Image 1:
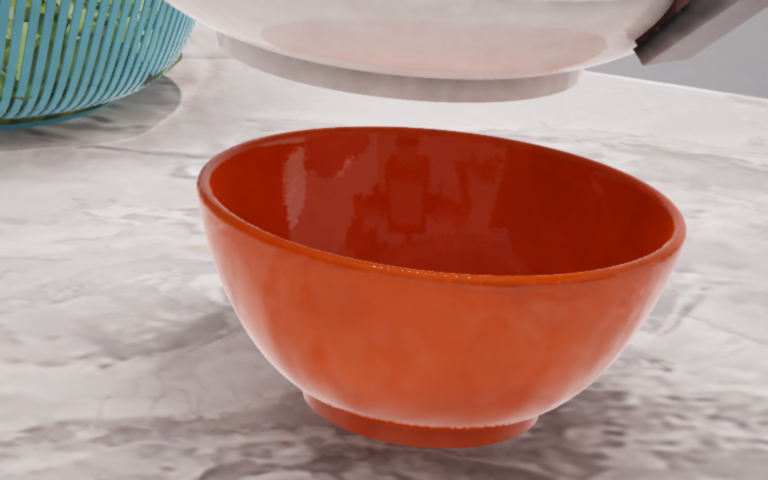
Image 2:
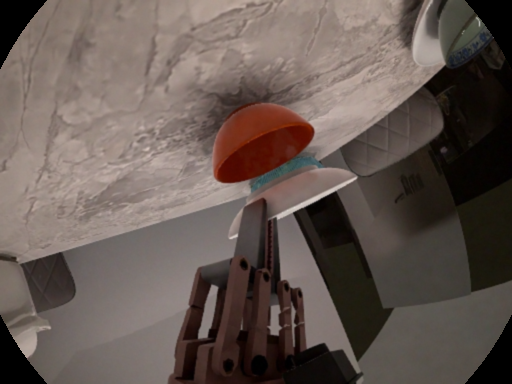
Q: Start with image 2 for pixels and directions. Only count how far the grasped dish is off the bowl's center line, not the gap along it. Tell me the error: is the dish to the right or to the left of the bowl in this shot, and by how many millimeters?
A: To the right, 1.9 millimeters
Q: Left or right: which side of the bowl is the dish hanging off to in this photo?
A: right
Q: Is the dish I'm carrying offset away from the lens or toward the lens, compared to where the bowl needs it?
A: It's offset away from the lens.
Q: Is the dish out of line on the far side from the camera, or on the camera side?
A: On the far side from the camera, 21.6 mm.
